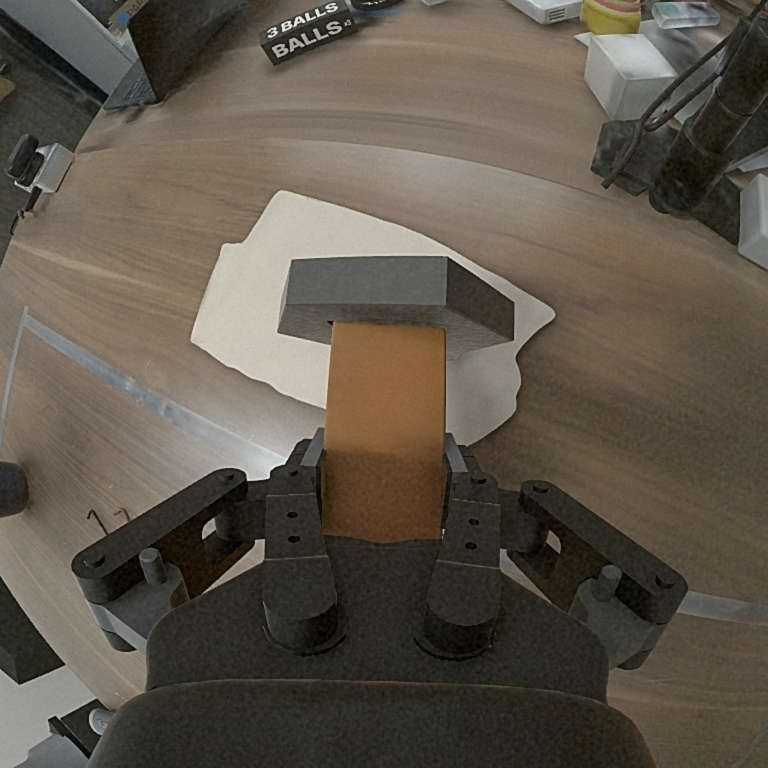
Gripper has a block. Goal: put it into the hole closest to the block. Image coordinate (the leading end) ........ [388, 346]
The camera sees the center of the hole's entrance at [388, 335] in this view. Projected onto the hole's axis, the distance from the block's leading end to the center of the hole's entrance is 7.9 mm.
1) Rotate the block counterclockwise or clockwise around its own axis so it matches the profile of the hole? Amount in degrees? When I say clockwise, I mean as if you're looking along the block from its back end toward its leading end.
Counterclockwise, 11°

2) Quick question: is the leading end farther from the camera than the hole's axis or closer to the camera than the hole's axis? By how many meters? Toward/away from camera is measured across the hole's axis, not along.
Hard to tell from this view: probably between 0.0240 m closer and 0.0140 m closer. I'd look again from closer, or from another side.

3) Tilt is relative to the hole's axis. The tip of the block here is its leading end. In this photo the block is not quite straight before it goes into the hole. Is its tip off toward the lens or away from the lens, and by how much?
Away from the lens, 9°

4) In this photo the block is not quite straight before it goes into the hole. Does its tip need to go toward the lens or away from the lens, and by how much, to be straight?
Toward the lens, 9°

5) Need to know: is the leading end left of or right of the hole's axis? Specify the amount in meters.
Right, 0.0002 m

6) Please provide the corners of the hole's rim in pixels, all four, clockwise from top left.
[325, 320], [429, 323], [438, 348], [359, 345]

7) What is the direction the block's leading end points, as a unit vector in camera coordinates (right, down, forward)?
[0.07, -0.97, 0.24]

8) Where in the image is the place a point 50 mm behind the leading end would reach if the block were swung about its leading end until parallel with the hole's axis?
[379, 463]

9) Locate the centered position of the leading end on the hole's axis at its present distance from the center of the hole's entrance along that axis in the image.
[387, 352]

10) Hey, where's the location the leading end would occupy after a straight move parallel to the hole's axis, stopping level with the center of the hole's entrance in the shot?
[389, 328]
